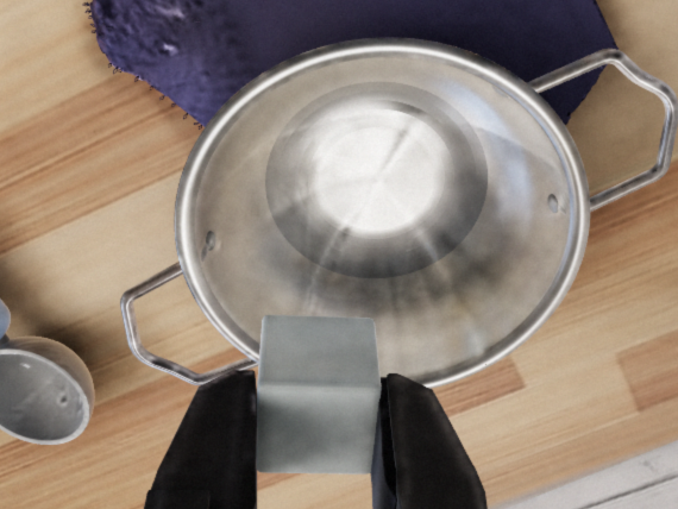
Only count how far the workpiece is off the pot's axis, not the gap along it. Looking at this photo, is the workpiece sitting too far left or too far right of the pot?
It's sitting too far left.
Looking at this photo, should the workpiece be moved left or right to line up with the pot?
It should be moved right.
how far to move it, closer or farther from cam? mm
closer, 14 mm
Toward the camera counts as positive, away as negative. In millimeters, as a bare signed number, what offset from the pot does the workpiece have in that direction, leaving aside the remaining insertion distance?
-14
